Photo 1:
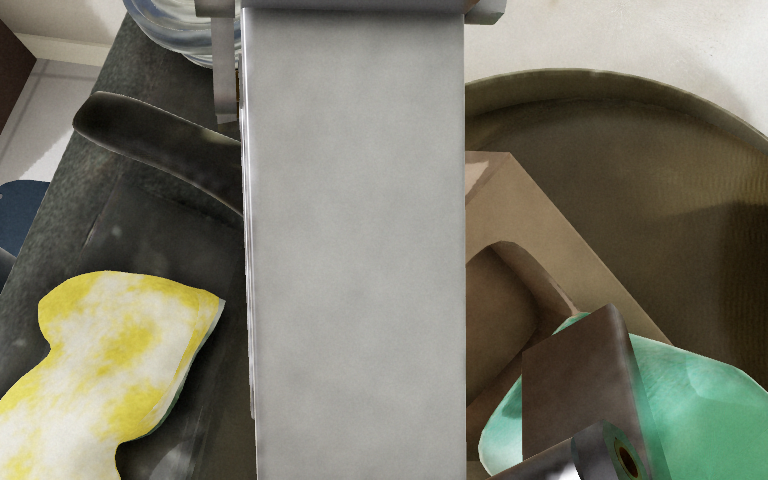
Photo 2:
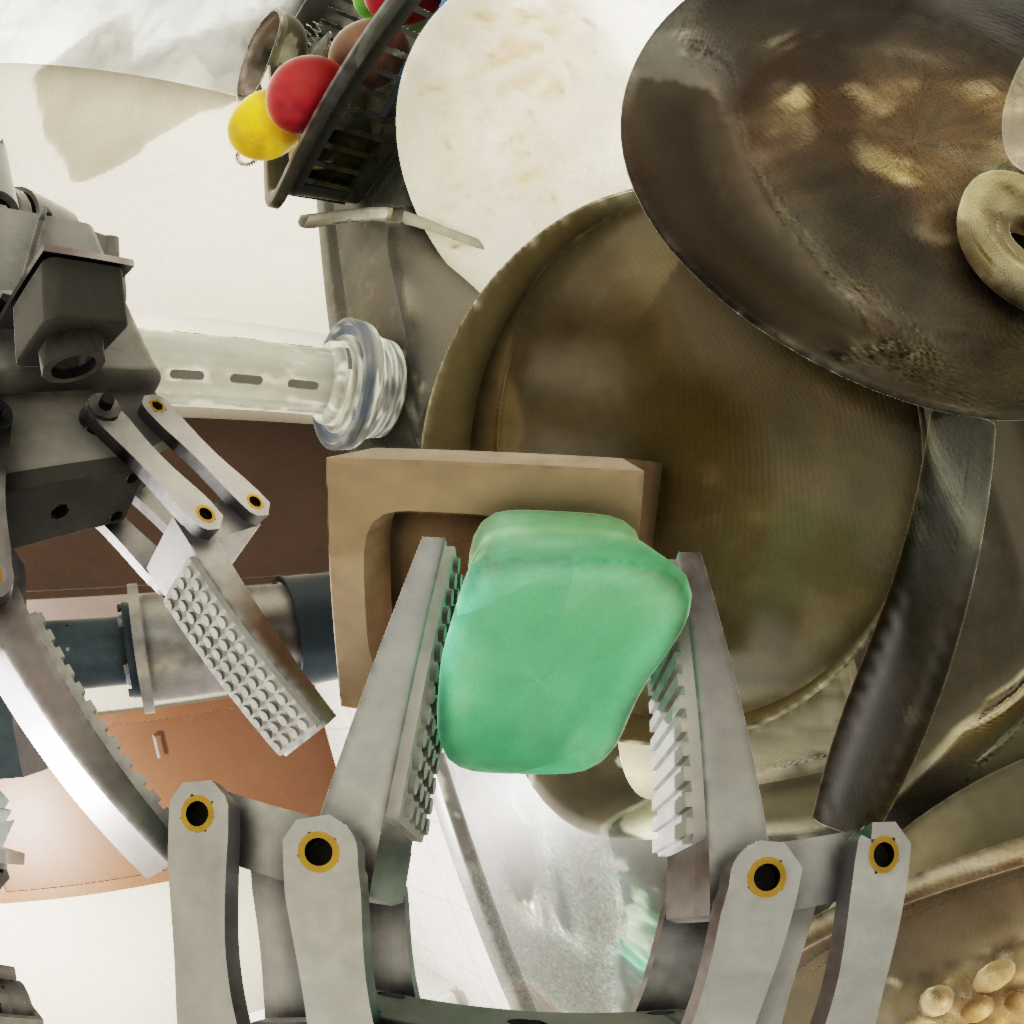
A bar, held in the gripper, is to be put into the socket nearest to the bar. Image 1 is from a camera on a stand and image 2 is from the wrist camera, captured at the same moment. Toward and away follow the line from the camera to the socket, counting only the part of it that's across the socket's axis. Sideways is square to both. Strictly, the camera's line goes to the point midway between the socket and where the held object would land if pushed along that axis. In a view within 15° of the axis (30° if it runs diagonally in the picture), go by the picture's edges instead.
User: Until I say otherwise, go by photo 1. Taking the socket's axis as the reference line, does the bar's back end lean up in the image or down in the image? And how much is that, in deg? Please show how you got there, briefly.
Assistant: Leading end at (573,420)
30 mm back along its center line: (667,463)
If it were straight, that would be at (659,474)
The difference has a component of 13.7 px up in the image
At about 4.91 px/mm, that's 13.7 / 4.91 = 2.8 mm
Its back end leans asin(2.8 / 30) = 5° that way, so its leading end points down in the image
So: 5 degrees up

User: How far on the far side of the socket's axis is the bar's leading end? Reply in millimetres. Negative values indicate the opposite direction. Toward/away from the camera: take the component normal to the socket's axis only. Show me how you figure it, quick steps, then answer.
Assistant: Photo 1: leading end at (573,420), socket at (490,355)
Photo 2: leading end at (552,608), socket at (442,605)
Let g be the gap along the axis, d the offset away from photo 1's camera, and s the offset downward in photo 1
s ≈ 2.8 mm
In photo 1 it looks 25.0 mm out along the axis: 0.54 g + 0.84 d - 0.01 s = 25.0
In photo 2 it looks -12.0 mm out along the axis: 0.41 g - 0.57 d + 0.71 s = -12.0
Solving: g = 3.9 mm, d = 27.3 mm
So: 27.3

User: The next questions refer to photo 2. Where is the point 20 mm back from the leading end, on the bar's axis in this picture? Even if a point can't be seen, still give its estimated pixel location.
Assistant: (552,635)

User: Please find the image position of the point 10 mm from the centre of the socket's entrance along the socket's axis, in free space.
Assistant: (433,620)

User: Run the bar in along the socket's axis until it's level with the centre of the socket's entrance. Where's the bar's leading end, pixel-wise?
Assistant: (551,602)

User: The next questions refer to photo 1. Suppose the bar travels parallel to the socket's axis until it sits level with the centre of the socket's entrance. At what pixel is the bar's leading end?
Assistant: (564,415)

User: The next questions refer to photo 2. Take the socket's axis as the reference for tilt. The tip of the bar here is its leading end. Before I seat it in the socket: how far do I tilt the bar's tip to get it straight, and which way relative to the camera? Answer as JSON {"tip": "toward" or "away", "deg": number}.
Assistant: {"tip": "toward", "deg": 5}

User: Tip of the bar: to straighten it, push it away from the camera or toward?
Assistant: Toward
